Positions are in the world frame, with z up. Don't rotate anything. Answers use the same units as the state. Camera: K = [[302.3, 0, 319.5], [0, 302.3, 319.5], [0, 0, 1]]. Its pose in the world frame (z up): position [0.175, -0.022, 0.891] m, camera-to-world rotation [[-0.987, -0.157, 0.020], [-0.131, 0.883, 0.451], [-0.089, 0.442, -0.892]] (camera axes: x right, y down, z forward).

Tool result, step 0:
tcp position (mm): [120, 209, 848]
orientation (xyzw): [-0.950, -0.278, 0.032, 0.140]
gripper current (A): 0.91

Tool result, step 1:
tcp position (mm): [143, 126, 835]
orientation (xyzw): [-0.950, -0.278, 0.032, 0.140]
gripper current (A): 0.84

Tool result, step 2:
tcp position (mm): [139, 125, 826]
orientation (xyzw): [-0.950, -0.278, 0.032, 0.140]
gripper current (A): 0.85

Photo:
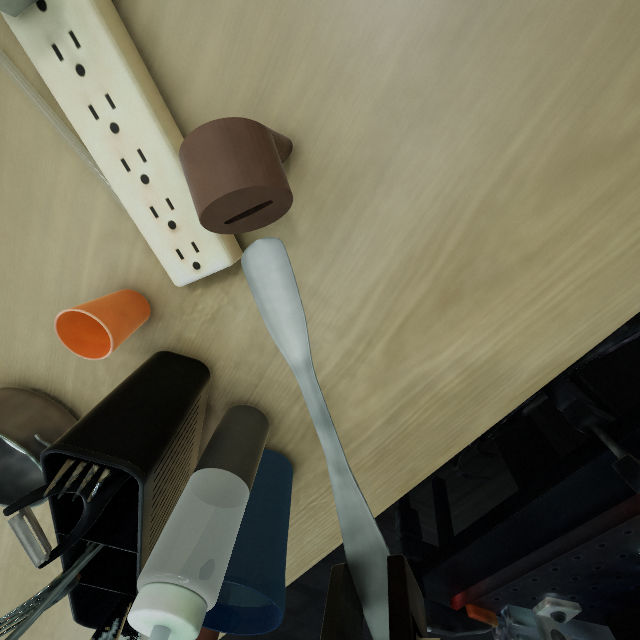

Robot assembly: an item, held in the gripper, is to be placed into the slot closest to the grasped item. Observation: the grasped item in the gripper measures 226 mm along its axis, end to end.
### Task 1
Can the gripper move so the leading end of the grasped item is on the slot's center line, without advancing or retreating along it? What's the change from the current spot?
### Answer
[0, 2, -3]
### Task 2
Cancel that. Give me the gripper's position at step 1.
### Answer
[143, 126, 835]
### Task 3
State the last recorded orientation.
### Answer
[-0.950, -0.278, 0.032, 0.140]
